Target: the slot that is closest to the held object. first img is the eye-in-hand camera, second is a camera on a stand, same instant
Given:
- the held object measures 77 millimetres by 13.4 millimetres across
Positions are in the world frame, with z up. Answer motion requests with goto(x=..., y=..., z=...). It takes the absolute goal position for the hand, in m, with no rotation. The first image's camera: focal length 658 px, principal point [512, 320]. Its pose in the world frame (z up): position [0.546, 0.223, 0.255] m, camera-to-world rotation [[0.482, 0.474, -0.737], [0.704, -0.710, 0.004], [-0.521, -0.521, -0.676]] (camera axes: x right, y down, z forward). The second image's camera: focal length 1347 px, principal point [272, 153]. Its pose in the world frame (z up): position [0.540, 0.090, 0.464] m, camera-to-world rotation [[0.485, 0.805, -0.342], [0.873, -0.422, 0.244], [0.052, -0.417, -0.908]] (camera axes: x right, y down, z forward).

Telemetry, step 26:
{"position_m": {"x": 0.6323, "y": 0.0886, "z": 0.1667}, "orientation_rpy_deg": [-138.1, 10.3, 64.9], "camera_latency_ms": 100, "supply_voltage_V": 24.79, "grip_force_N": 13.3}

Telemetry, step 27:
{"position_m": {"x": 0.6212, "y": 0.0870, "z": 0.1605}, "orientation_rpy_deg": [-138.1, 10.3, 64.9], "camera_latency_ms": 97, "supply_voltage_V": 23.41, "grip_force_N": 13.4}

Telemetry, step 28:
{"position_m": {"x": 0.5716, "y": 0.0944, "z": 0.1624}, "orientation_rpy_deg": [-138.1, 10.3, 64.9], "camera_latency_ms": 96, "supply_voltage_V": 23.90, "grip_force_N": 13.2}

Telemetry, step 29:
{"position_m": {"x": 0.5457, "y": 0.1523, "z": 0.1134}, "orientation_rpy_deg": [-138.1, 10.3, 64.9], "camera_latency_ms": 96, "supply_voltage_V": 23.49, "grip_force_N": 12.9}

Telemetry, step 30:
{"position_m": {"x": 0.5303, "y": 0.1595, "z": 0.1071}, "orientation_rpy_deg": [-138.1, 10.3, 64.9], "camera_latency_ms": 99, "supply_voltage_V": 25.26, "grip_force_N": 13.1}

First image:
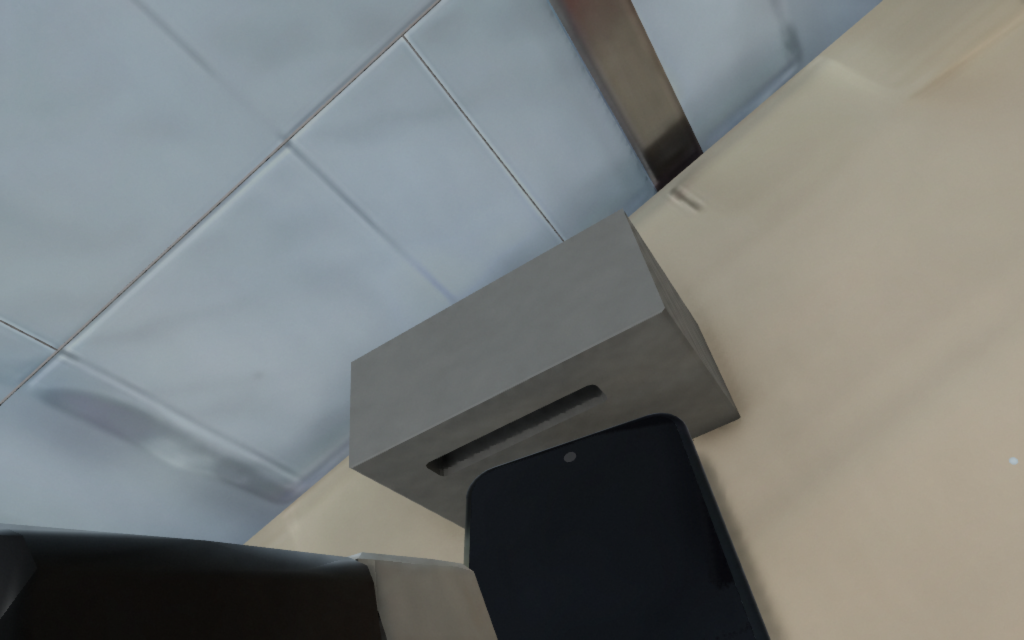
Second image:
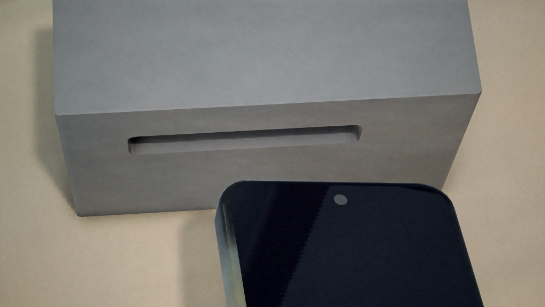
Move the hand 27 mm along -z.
goto(x=0.5303, y=0.1595, z=0.0801)
